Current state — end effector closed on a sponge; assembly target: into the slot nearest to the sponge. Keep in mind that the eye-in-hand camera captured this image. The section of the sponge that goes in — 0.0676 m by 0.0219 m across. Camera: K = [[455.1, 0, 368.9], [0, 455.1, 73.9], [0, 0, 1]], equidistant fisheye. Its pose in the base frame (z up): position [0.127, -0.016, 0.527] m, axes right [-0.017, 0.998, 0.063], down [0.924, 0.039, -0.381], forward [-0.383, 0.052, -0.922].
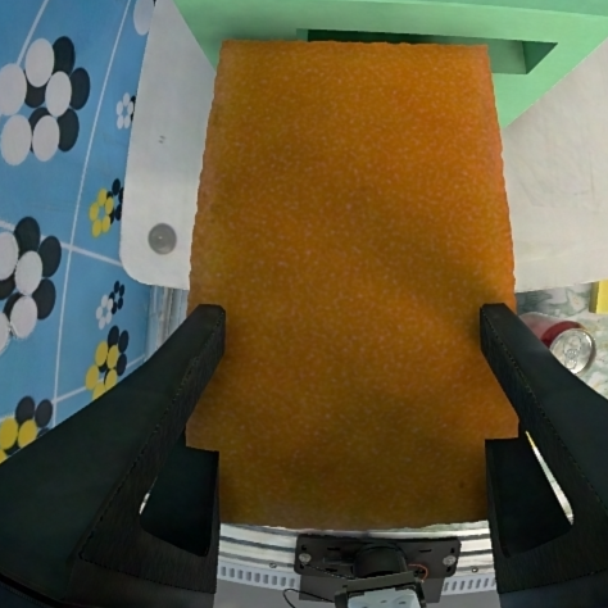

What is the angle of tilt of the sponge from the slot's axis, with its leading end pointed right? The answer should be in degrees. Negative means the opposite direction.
-1
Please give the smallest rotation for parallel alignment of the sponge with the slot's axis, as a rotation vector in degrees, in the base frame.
[0, 5, -1]
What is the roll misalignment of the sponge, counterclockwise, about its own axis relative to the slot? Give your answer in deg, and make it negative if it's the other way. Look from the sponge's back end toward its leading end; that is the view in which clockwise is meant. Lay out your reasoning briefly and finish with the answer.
Across its leading end, its midline runs from (230, 59) to (476, 63)
Matched to the slot, that would run from (230, 57) to (476, 65)
So it's rolled about 1° counterclockwise
So: 1
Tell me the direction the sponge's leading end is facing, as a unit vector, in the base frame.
[-1.00, -0.01, -0.09]
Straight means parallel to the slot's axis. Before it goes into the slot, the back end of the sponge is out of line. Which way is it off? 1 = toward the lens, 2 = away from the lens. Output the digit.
1
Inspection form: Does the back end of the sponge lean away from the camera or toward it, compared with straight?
The back end leans 5° toward the camera.
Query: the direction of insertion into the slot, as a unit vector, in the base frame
[-1.00, 0.00, 0.00]
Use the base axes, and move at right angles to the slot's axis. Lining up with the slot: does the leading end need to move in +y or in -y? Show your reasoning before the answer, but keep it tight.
Move right ≈ 19.3 mm, along [0.00, 0.99, 0.11]
Move away from the camera ≈ 1.4 mm, along [0.00, 0.11, -0.99]
y: 19.3 × 0.99 + 1.4 × 0.11 = 19.3 mm
So: +y
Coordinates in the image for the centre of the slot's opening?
(426, 54)
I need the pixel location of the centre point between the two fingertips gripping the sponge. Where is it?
(352, 308)
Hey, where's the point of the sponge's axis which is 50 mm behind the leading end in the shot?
(351, 254)
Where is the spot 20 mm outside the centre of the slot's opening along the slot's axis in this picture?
(428, 125)
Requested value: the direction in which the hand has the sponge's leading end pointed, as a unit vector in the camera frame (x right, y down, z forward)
[0.00, -0.89, 0.46]
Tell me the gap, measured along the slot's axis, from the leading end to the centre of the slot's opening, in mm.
2.6 mm
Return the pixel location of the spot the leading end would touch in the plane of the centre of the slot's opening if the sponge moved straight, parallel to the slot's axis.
(354, 52)
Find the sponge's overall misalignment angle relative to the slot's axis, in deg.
5°
